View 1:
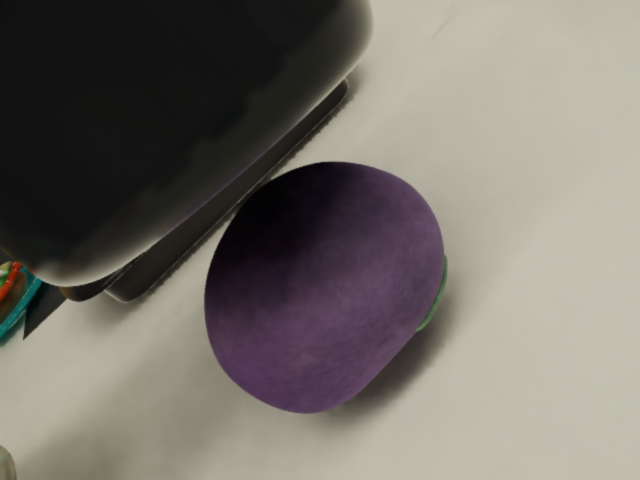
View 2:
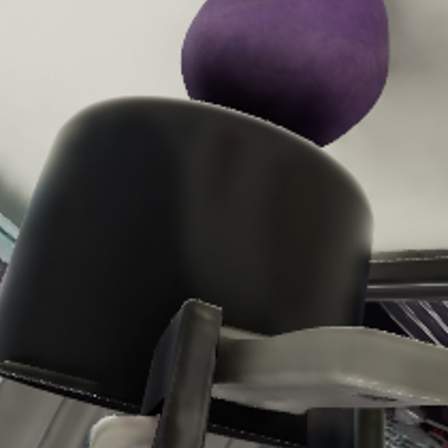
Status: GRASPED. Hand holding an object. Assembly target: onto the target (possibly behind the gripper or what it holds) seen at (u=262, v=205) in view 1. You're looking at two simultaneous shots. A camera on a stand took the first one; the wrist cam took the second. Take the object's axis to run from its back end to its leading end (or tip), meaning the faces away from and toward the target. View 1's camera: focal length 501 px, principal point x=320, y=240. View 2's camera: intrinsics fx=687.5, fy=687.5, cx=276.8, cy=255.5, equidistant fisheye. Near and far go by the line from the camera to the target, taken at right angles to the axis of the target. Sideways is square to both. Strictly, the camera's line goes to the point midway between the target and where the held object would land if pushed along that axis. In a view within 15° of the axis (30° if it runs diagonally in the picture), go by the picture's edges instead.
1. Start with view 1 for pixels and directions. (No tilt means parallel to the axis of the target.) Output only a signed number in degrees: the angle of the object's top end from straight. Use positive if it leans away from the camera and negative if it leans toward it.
16
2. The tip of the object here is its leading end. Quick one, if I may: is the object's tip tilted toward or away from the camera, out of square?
Toward
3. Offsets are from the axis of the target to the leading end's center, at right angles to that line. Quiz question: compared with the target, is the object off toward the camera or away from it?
Away from it
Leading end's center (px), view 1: x=233, y=160
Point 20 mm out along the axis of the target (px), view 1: x=213, y=154
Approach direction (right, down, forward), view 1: [0.56, 0.62, 0.55]
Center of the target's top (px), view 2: x=236, y=123
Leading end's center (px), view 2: x=218, y=163
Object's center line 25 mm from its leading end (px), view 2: x=198, y=234
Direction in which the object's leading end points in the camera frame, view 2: [0.24, -0.94, 0.23]
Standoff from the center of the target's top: 14.1 mm
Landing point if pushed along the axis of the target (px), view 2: x=236, y=131
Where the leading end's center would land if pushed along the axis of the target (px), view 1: x=265, y=195
